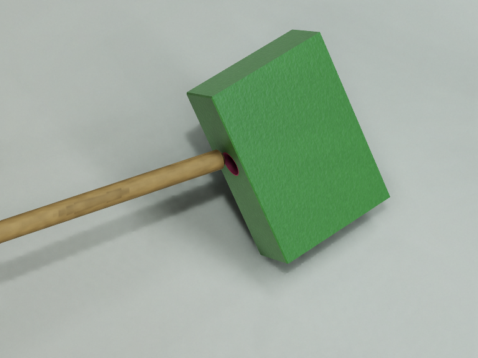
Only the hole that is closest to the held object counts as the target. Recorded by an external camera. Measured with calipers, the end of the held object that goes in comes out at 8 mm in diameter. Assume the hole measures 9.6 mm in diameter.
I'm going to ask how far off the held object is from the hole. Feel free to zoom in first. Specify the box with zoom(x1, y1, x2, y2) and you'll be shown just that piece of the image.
zoom(160, 130, 260, 230)
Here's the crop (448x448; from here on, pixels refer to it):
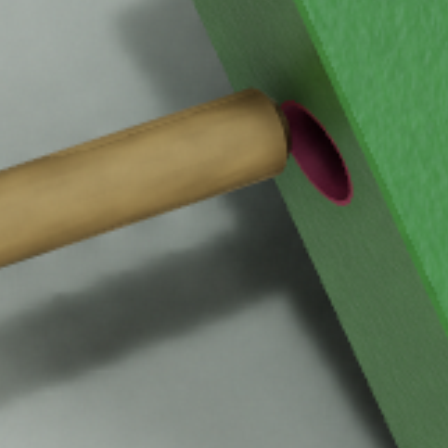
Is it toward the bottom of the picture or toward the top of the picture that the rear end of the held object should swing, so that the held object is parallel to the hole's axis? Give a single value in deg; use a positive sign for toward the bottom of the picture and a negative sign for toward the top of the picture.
12.0
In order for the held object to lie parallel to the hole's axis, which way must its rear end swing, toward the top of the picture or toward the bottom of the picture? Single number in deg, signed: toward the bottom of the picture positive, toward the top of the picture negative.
12.0
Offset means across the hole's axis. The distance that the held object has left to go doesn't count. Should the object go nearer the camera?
Yes
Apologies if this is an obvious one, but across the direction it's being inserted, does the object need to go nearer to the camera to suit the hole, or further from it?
nearer
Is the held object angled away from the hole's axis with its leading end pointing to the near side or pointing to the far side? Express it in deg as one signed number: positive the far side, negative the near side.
5.1
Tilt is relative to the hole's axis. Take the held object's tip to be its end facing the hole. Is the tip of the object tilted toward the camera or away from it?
away
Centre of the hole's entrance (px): (315,153)
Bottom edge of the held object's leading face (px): (291,170)
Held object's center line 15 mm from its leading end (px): (124,177)
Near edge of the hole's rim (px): (332,142)
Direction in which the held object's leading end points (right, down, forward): [0.86, -0.29, 0.43]
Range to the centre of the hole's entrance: 67.5 cm
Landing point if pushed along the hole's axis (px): (289,119)
